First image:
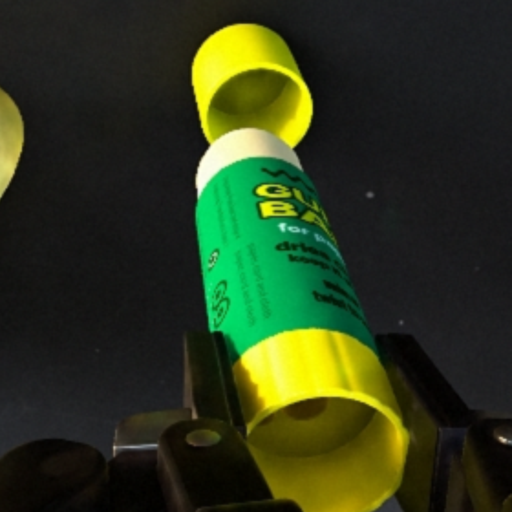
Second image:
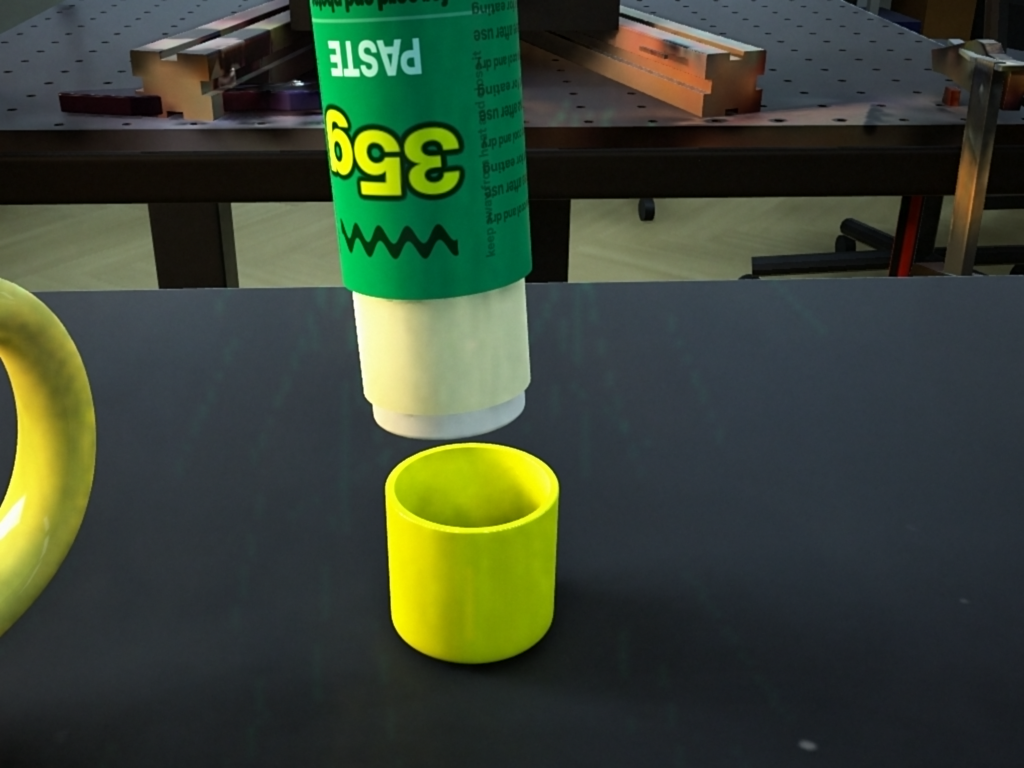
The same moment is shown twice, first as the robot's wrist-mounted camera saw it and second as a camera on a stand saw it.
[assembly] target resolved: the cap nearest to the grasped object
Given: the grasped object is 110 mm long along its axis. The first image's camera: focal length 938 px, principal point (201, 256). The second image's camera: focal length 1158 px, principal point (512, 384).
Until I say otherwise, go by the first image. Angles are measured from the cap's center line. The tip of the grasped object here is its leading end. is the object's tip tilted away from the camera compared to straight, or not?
yes

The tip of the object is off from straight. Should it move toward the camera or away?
toward

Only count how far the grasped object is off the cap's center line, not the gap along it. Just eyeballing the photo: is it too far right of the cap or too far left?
It's too far left.

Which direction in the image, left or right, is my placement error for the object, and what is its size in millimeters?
Left, 6.9 mm

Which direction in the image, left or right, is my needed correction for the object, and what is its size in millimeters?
Right, 6.9 mm

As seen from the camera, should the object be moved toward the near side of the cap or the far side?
near

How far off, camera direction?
4.6 mm too far from the camera.

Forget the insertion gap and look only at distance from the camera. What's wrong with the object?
Too far from the camera.
